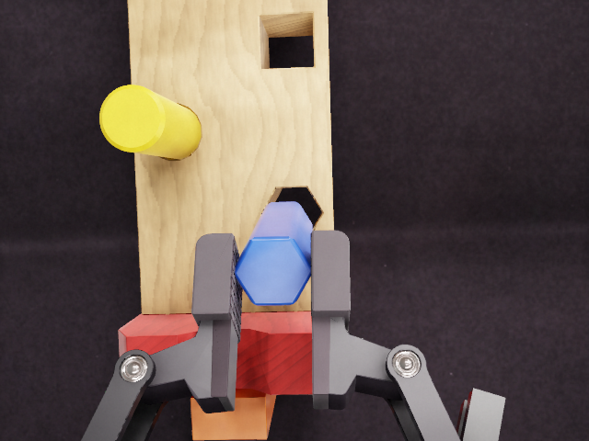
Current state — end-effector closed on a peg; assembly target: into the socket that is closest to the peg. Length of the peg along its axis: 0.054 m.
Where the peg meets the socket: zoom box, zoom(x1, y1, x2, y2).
zoom(200, 150, 360, 310)
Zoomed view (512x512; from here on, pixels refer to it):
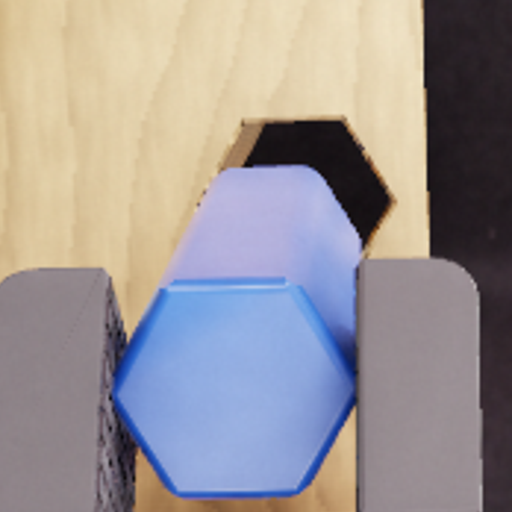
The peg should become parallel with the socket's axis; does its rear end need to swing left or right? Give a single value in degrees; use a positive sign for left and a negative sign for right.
1
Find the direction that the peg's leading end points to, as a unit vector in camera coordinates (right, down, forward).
[0.03, -0.16, 0.99]
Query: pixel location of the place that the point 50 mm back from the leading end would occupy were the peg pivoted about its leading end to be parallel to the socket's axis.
(219, 297)
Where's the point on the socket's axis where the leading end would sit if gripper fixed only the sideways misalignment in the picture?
(296, 206)
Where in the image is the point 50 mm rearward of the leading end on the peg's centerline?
(236, 378)
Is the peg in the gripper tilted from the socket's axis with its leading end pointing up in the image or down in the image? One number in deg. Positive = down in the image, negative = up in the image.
-6
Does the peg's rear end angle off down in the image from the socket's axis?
Yes
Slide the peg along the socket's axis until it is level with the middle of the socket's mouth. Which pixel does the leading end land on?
(271, 245)
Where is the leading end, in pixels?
(270, 247)
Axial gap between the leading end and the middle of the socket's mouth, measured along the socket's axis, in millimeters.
Can't tell exactly when looking along the axis: about 0 to 20 mm. A look from the side would help.
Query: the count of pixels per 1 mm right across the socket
10.9
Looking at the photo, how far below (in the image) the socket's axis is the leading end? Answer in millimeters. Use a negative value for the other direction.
3.7
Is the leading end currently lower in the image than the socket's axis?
Yes
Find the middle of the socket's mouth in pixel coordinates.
(297, 205)
